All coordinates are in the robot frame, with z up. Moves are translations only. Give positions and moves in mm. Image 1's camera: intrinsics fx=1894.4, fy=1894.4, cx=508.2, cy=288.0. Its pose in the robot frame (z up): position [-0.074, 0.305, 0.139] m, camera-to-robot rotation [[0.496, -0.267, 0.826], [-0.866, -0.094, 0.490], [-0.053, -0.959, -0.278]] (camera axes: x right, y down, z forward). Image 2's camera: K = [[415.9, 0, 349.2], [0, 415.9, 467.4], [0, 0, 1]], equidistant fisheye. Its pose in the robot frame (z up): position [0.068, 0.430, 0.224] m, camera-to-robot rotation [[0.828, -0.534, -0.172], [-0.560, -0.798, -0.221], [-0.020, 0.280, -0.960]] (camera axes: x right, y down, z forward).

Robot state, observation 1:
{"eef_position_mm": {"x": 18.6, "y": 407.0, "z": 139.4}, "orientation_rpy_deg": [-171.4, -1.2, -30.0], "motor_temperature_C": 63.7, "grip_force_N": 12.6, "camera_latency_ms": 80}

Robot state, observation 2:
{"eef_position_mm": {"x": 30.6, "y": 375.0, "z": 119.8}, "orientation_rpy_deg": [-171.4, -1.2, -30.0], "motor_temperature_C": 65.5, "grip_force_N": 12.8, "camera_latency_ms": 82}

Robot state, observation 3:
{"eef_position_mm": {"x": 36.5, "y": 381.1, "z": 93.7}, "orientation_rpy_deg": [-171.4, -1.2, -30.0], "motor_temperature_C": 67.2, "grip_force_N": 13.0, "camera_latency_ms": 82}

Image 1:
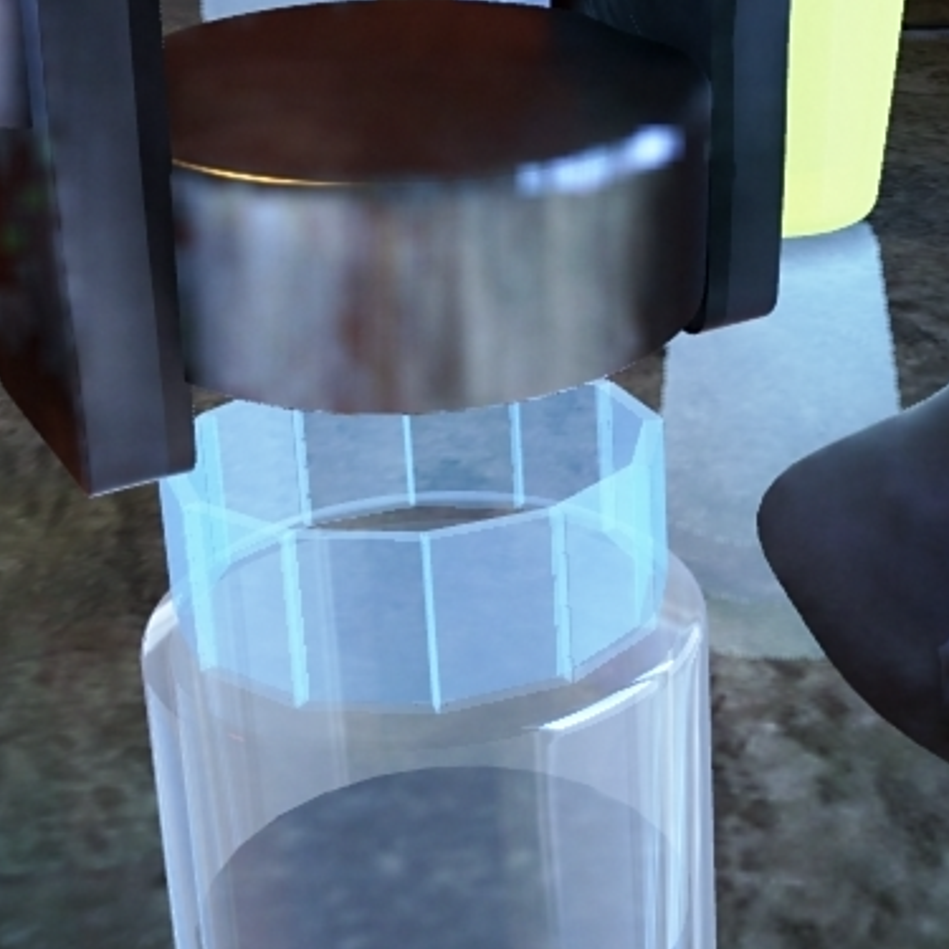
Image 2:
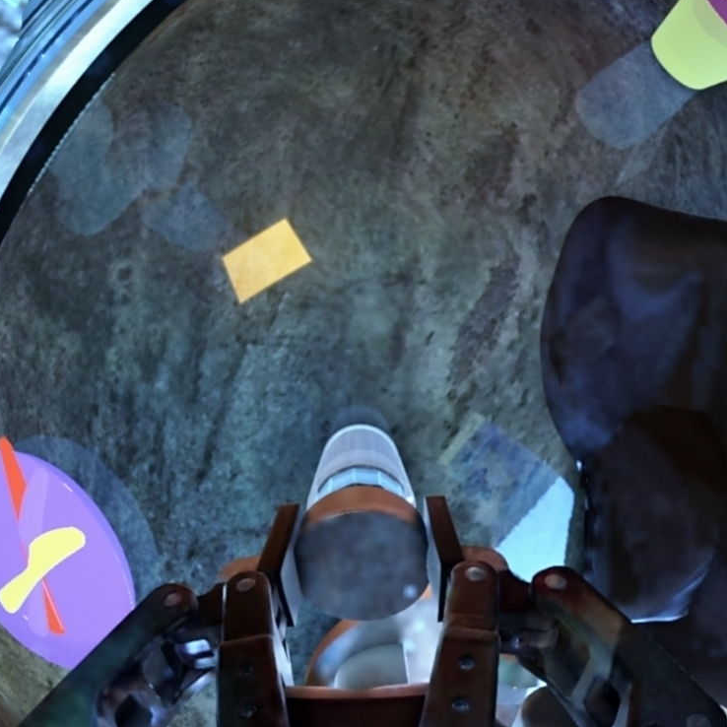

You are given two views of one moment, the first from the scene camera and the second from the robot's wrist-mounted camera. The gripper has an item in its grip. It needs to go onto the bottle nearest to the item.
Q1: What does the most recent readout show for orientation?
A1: [-171.4, -1.2, -30.0]
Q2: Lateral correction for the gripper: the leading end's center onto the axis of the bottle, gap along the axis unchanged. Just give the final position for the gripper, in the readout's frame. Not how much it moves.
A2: {"x": 36.4, "y": 381.3, "z": 93.7}
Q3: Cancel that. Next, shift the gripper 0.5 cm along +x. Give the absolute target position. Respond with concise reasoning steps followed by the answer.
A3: Now at {"x": 36.5, "y": 381.1, "z": 93.7}
Move by {"x": 5.0, "y": 0.0, "z": 0.0}
x: 36.5 + 5.0 = 41.5
y: 381.1 + 0.0 = 381.1
z: 93.7 + 0.0 = 93.7
So: {"x": 41.5, "y": 381.1, "z": 93.7}
